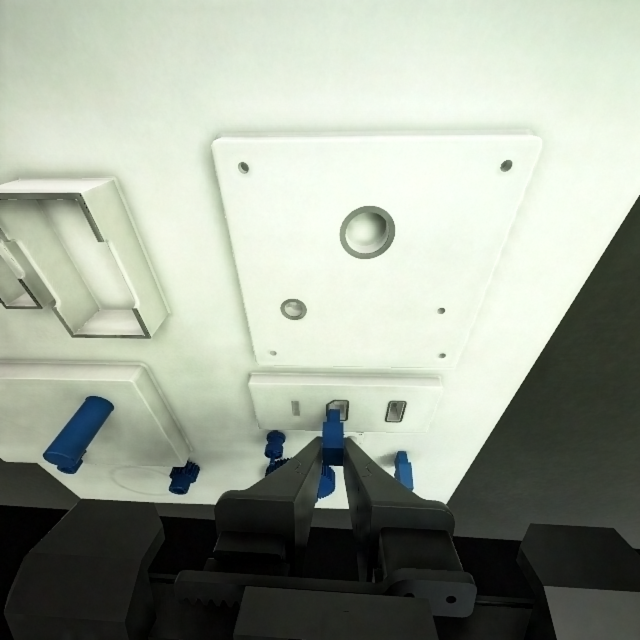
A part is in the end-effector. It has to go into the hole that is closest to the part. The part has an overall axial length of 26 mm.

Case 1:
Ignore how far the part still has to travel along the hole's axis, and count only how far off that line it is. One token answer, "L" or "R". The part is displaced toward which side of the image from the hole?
L
